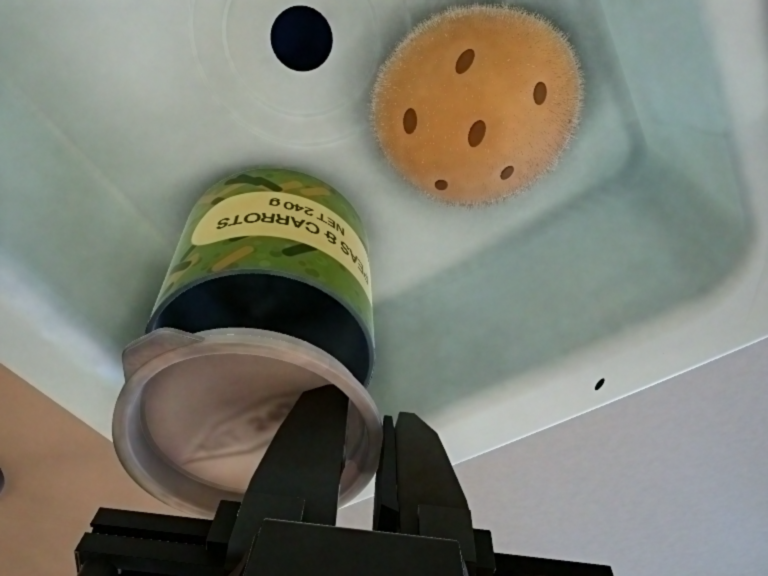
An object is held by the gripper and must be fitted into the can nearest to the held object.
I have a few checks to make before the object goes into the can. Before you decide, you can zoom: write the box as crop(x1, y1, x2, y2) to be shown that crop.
crop(0, 120, 450, 570)
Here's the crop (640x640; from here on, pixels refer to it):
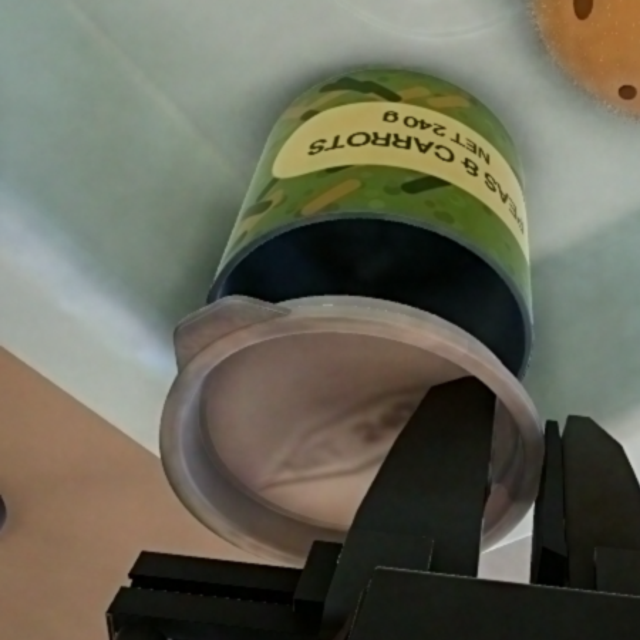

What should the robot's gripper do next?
It's lined up and straight, so slide it straight in.

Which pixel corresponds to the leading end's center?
(362, 422)

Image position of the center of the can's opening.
(371, 343)

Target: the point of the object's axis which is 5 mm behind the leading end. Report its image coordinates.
(358, 444)

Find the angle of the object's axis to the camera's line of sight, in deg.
47°

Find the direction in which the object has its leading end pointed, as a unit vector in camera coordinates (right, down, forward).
[-0.04, -0.58, 0.82]

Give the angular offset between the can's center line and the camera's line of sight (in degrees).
44°

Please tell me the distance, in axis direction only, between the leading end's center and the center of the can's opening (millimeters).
20.4 mm

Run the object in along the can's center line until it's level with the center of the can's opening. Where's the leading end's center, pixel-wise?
(374, 342)
